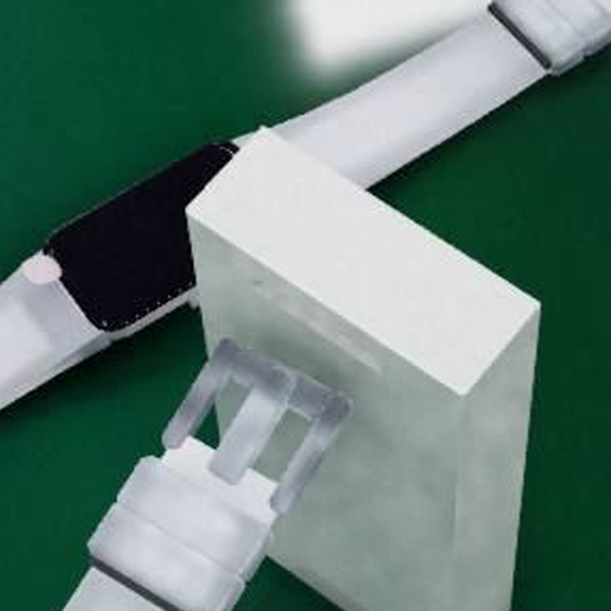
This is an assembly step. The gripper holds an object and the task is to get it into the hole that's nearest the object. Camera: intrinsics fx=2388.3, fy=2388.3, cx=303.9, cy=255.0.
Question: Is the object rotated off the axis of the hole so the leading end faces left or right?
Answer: left
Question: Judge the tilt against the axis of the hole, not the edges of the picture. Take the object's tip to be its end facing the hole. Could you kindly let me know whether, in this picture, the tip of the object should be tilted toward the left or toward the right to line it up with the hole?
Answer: The tip should be tilted toward the right.
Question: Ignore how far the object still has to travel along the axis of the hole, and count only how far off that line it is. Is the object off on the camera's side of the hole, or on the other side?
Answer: the other side
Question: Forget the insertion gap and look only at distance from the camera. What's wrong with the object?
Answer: Too far from the camera.
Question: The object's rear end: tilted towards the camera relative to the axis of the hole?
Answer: no
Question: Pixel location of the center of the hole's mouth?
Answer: (314, 322)
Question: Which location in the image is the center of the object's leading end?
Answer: (292, 366)
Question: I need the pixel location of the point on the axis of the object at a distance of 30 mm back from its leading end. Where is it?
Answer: (168, 553)
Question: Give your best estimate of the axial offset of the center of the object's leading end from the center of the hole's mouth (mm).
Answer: 5 mm
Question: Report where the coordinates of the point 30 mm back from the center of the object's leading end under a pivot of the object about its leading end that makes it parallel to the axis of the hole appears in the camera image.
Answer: (149, 530)
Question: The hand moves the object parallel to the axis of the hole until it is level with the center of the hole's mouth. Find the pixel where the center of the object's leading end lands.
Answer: (313, 342)
